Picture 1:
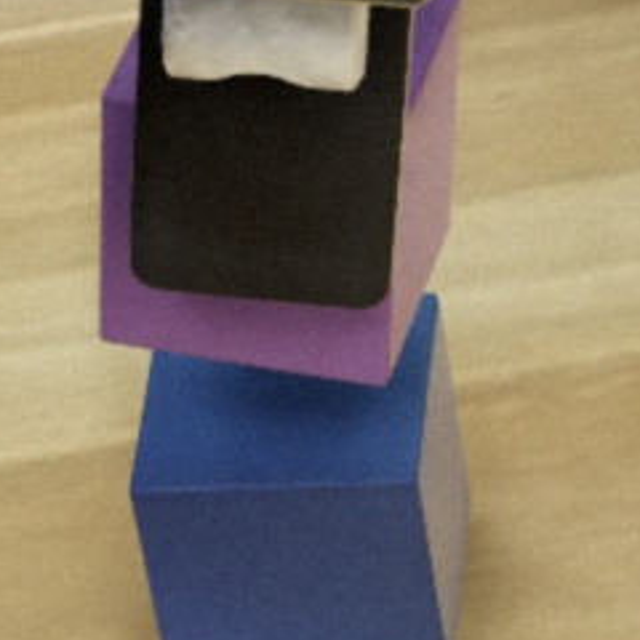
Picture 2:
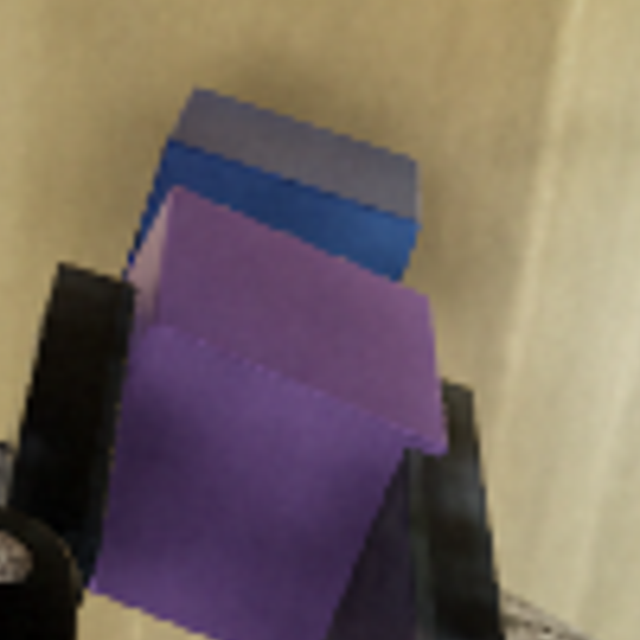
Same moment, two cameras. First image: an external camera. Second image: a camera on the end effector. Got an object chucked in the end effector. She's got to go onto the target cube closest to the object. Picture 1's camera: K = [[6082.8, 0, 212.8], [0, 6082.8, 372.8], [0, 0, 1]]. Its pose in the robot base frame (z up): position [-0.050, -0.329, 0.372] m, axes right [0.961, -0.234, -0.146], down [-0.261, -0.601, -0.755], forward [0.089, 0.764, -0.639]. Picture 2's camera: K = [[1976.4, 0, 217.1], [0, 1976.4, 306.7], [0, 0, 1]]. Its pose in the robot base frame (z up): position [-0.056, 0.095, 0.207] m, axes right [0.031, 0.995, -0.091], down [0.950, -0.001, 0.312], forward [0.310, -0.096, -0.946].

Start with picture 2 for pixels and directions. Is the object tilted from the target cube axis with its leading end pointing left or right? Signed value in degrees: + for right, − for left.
-5

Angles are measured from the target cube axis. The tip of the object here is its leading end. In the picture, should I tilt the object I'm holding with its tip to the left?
No

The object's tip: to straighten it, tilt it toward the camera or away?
Away, by 9°.

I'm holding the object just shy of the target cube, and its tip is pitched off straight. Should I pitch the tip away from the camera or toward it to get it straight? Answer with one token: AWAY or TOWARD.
AWAY

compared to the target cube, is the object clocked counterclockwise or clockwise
clockwise

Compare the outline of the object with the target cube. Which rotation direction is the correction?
Counterclockwise

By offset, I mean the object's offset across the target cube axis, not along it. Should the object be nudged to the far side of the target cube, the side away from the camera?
No

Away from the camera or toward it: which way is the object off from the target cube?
away
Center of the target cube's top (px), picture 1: (284, 388)
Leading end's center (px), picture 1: (276, 286)
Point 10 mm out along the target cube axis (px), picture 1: (269, 302)
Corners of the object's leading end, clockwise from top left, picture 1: (171, 186), (451, 229), (386, 391), (97, 344)
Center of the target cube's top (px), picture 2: (252, 303)
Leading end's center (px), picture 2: (242, 351)
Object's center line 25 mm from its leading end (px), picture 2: (233, 507)
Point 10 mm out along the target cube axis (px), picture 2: (244, 336)
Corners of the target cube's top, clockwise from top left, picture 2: (165, 136), (425, 224), (335, 462), (87, 378)
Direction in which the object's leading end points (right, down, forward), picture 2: [0.04, -0.48, 0.88]
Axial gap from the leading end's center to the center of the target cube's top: 12 mm
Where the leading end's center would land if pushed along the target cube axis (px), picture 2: (252, 311)
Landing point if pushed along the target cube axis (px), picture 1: (294, 386)

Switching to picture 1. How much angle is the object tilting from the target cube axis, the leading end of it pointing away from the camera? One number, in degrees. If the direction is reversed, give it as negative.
-4

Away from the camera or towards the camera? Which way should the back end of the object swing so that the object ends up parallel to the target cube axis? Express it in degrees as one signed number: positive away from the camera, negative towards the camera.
-4

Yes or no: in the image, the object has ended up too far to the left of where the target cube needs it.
No

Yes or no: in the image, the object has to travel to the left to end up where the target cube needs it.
Yes
